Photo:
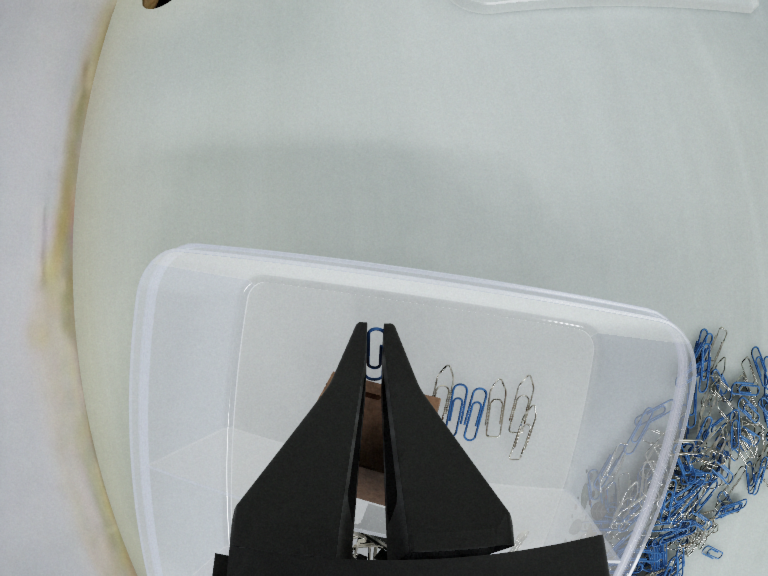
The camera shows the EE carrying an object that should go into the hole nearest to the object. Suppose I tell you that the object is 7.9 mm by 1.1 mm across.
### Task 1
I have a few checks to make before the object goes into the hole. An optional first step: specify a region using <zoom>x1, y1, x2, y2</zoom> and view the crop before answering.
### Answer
<zoom>330, 310, 450, 430</zoom>
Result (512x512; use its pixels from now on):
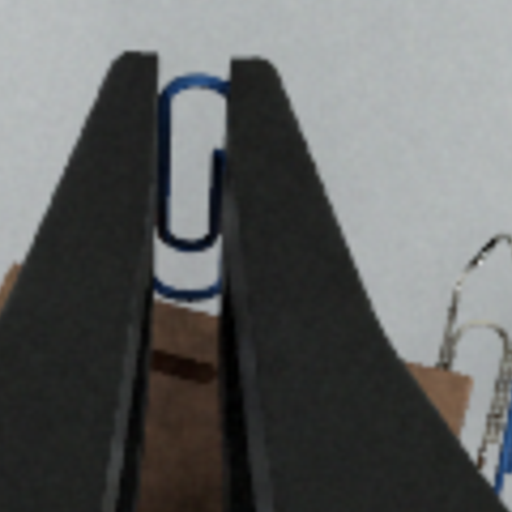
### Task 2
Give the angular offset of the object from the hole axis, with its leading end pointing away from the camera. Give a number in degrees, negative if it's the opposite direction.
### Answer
4
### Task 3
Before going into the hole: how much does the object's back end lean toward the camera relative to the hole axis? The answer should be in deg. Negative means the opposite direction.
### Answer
4
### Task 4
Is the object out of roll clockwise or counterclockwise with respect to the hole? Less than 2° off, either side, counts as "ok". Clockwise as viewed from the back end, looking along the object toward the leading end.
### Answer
counterclockwise
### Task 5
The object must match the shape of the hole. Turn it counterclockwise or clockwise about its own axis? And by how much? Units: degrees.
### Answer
clockwise, 14°
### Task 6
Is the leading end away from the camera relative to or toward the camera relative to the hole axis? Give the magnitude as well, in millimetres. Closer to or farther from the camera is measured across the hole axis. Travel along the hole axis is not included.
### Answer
away, 3.9 mm
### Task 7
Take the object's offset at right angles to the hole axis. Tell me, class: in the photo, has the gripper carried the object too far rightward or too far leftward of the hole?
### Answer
It has carried it too far rightward.
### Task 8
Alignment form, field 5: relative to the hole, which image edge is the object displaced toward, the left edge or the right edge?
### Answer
Right edge
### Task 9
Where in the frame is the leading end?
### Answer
[186, 299]
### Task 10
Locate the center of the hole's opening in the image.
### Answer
[166, 363]
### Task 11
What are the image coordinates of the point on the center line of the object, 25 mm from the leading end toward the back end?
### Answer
[192, 102]
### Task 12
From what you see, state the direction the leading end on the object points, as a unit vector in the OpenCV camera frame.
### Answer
[-0.04, 0.78, 0.63]
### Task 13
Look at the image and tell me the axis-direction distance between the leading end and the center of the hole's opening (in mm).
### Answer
4.3 mm
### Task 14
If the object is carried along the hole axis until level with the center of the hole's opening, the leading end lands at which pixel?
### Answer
[184, 330]
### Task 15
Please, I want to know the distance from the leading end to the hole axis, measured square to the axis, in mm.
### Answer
4.1 mm
